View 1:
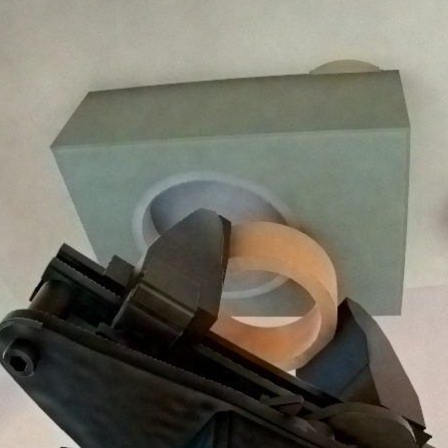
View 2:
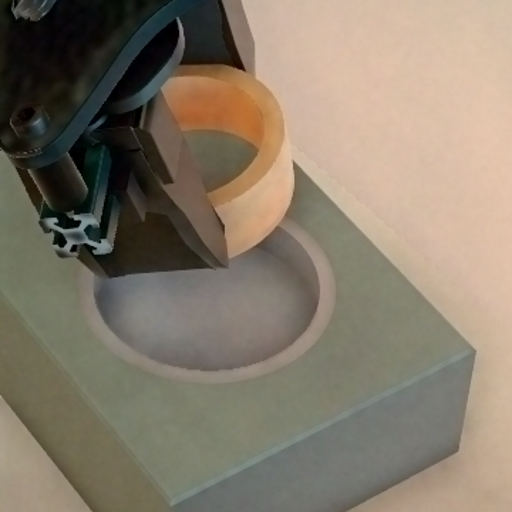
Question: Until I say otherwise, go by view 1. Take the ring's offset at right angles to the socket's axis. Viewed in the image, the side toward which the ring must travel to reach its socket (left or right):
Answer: Left

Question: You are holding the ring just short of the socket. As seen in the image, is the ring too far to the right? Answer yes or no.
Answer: Yes

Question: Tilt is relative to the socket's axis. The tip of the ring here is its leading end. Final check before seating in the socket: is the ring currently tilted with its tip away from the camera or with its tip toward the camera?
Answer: It is tilted with its tip 11° away from the camera.

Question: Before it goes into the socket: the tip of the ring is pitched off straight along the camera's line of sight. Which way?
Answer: Away from the lens

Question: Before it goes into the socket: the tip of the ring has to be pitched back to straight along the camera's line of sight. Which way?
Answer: Toward the lens

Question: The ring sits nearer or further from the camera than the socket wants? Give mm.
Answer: Further, 1 mm.

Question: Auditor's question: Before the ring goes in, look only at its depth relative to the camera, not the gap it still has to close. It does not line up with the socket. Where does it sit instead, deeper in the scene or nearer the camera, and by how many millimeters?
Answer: Deeper in the scene, 1 mm

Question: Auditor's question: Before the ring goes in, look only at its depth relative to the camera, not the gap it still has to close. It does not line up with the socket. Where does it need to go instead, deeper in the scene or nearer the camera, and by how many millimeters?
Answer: Nearer the camera, 1 mm
